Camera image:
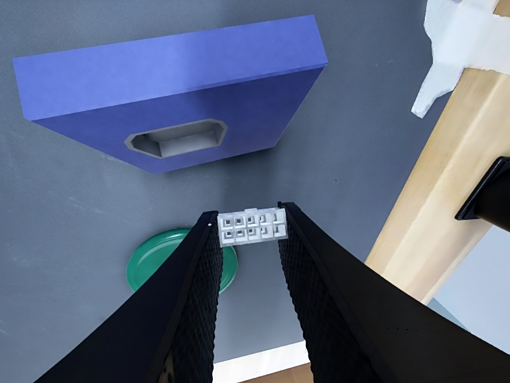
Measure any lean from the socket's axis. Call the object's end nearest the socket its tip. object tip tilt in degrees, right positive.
9.1
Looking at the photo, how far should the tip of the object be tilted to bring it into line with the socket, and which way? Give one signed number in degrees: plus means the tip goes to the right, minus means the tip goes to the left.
-9.1°
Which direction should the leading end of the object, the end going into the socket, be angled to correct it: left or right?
left
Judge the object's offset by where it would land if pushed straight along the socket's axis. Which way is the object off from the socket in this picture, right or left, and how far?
Right, 17.9 mm
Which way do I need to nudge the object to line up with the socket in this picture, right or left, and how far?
Left, 17.9 mm
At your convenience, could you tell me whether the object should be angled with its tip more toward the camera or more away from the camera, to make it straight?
Toward
